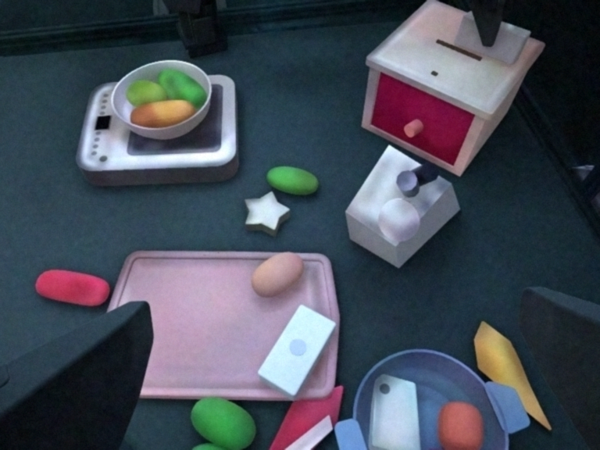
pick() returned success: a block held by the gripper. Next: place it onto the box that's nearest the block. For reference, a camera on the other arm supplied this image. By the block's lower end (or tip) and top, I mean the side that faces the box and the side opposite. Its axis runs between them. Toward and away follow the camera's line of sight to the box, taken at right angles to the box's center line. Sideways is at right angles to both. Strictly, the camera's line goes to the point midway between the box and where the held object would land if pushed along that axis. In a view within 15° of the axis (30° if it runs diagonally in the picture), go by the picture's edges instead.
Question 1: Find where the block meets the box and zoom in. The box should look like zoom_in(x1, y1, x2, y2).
zoom_in(240, 0, 600, 360)
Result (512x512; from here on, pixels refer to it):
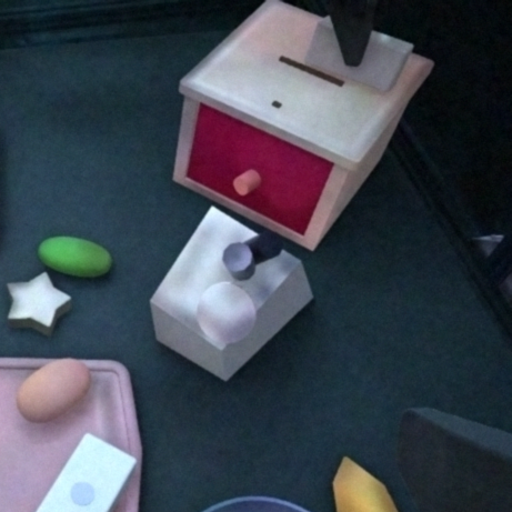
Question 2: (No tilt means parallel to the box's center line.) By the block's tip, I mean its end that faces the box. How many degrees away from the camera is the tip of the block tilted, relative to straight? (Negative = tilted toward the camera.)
-15°
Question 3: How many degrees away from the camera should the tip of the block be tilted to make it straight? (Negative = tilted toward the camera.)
15°
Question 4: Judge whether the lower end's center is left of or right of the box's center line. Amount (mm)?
right, 30.2 mm
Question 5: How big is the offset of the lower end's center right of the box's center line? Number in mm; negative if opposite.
+30.2
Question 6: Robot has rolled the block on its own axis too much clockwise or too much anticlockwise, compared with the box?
anticlockwise
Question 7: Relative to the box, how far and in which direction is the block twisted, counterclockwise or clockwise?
It's twisted 2° counterclockwise.
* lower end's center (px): [348, 73]
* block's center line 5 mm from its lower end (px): [351, 67]
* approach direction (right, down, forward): [0.00, 0.55, 0.84]
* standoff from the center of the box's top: 3.8 mm
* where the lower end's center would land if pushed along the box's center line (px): [347, 77]
